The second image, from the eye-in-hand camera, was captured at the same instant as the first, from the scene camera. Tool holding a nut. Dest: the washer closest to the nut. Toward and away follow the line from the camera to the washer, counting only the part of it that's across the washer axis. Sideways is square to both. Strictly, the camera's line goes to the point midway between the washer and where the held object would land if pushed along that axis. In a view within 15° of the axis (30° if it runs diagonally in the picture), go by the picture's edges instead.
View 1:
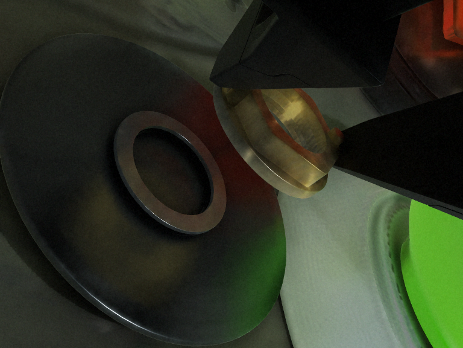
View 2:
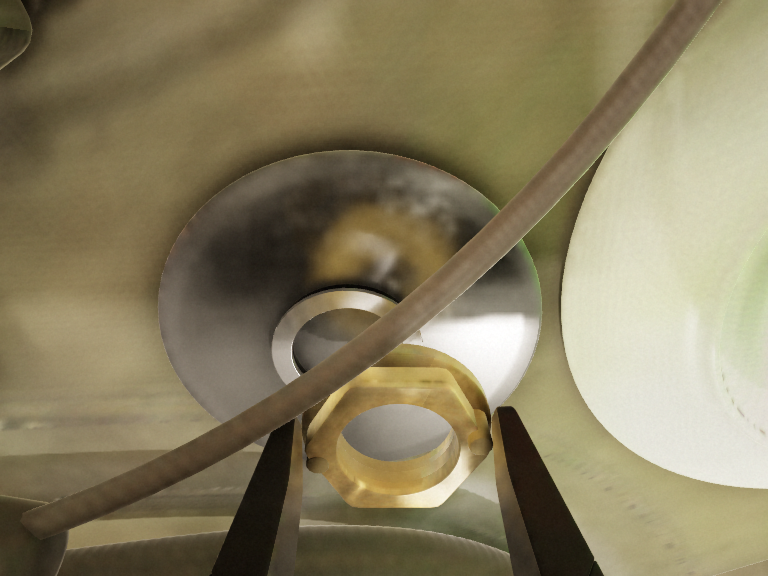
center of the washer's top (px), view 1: (175, 168)
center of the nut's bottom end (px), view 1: (268, 134)
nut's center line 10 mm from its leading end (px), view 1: (292, 115)
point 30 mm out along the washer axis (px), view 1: (240, 117)
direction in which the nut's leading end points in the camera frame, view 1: [-0.67, 0.54, 0.51]
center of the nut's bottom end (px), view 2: (395, 419)
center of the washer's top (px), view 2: (348, 355)
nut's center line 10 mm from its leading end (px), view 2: (397, 449)
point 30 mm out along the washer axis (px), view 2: (345, 431)
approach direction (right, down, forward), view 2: [-0.03, -0.53, 0.85]
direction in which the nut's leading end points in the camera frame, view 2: [-0.02, -0.48, 0.88]
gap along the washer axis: 0.0294 m
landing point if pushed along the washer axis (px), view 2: (390, 345)
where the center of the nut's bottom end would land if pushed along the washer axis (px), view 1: (205, 181)

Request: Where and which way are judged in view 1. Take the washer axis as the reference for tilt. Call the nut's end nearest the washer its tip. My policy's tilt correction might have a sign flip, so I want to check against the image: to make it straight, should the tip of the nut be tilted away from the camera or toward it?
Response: The tip should be tilted away from the camera.

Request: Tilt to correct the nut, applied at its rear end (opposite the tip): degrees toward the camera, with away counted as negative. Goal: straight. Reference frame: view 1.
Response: 2°

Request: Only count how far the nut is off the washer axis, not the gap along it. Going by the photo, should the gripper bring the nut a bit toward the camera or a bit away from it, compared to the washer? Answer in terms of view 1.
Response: A bit toward the camera, 9.2 mm.

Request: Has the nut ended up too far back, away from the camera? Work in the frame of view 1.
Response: Yes

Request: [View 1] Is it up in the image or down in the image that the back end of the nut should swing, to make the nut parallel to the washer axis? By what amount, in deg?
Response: down, 3 degrees

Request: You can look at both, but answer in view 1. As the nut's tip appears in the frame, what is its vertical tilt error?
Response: Tip tilted down

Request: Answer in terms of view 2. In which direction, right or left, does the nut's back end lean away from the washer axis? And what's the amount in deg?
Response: left, 1 degree
